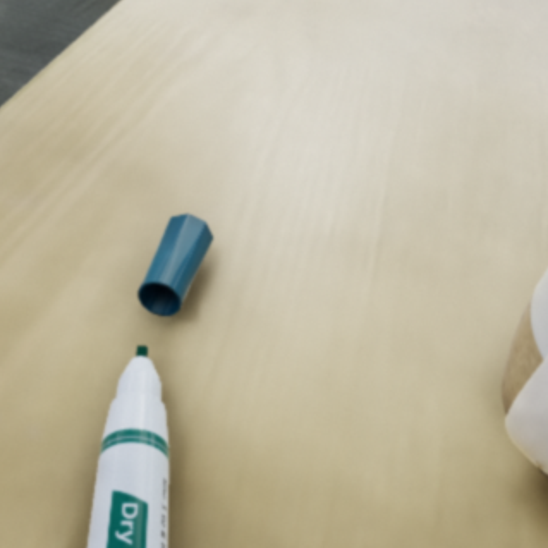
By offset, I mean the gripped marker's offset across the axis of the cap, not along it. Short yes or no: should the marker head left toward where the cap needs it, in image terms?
Yes
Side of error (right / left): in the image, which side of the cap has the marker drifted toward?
Right
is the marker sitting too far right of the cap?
yes
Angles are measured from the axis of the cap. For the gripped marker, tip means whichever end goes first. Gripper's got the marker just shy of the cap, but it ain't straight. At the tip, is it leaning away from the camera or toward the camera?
Away
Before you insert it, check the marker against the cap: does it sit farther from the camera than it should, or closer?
Farther
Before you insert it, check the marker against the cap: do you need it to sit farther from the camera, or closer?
Closer
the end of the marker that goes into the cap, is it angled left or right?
left
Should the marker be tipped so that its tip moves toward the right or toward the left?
Its tip should move toward the right.
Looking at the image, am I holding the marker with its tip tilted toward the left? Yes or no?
Yes
